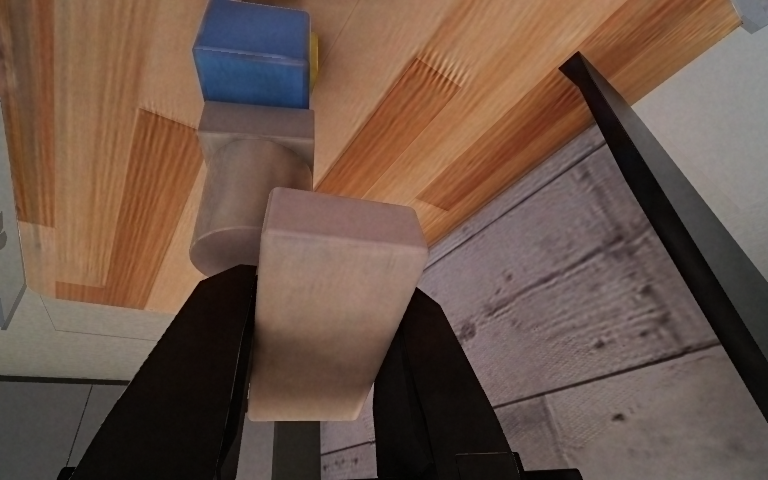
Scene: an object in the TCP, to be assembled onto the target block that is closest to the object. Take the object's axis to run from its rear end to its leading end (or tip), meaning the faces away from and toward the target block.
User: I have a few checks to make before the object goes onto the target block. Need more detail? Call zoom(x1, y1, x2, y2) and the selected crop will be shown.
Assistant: zoom(90, 50, 480, 440)
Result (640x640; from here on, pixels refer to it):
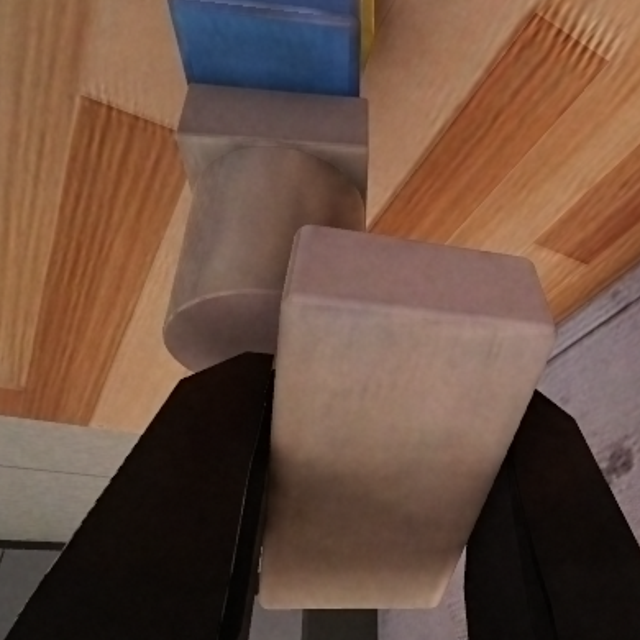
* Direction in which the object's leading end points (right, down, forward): [-0.13, -0.63, 0.77]
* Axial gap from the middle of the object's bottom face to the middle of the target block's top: 11 mm

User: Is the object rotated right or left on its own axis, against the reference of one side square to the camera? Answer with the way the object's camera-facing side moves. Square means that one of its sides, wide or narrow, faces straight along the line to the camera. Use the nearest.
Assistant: Right
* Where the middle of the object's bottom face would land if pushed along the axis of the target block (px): [381, 347]

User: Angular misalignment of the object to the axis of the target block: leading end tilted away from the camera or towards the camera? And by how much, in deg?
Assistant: 16° away
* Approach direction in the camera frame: [-0.11, -0.82, 0.56]
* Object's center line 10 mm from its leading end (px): [382, 464]
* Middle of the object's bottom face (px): [382, 408]
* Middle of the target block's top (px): [267, 348]
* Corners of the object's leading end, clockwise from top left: [297, 216], [536, 253], [434, 526], [270, 521]

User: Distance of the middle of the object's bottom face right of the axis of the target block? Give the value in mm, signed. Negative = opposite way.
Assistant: 17

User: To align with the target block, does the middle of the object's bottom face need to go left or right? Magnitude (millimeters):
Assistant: 17 mm left

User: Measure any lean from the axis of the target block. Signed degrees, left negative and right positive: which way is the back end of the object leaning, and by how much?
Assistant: -2°

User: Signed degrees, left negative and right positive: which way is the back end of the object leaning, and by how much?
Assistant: -2°
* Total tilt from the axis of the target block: 17°
